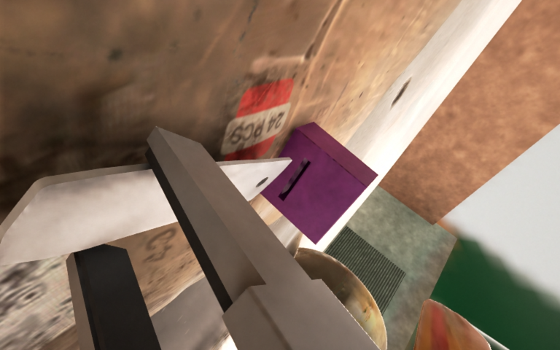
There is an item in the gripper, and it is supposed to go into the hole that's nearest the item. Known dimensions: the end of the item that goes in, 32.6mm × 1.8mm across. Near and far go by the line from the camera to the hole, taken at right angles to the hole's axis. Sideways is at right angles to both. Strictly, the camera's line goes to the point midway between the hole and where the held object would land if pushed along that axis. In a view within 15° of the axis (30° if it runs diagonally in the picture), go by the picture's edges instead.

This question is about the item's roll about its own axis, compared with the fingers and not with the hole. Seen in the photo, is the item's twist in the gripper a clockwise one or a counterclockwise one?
It's a clockwise twist.

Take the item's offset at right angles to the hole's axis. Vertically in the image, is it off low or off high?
High

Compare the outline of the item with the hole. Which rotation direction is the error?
Clockwise

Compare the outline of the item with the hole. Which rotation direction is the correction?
Counterclockwise

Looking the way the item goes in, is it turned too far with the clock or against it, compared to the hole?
With it

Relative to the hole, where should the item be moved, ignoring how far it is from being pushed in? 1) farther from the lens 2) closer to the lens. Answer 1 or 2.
1

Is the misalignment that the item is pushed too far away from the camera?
No

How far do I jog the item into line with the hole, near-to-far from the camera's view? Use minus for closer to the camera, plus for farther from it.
+9 mm

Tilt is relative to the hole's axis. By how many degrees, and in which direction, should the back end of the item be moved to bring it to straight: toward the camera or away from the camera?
16°, away from the camera

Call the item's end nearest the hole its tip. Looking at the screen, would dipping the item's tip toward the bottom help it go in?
No
